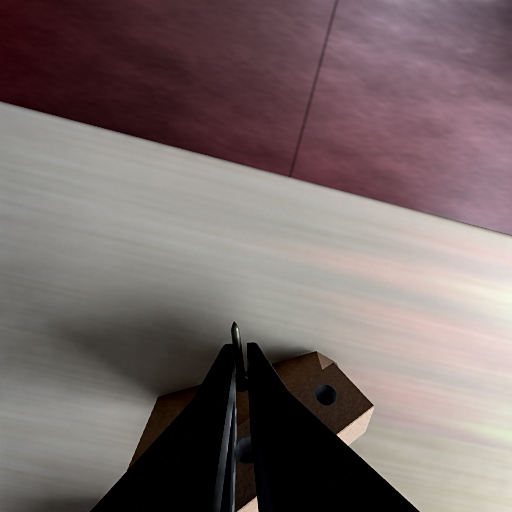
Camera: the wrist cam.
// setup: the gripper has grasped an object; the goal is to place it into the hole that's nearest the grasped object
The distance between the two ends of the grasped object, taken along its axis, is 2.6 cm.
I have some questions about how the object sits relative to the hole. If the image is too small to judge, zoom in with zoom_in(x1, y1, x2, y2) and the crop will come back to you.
zoom_in(150, 250, 390, 490)
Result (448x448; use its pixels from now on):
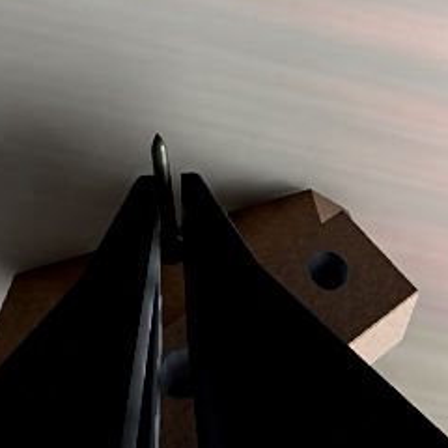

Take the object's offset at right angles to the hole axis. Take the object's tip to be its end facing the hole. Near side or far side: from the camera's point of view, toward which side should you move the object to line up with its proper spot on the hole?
Near side

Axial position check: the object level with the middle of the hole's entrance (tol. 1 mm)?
No

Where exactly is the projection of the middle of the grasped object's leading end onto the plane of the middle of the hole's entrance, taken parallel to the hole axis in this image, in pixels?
[185, 329]

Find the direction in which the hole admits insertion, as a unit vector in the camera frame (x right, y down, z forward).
[0.06, 0.76, 0.65]

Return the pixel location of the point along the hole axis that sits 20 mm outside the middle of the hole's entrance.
[173, 330]

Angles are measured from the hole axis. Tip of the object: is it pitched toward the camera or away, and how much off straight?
Toward, 16°

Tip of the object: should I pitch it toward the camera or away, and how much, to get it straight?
Away, 16°

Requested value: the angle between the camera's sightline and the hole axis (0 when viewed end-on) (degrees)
20°

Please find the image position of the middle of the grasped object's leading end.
[172, 252]

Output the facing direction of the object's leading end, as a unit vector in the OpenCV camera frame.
[0.08, 0.91, 0.41]

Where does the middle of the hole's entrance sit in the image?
[181, 373]

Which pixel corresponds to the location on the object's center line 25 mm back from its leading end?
[157, 135]
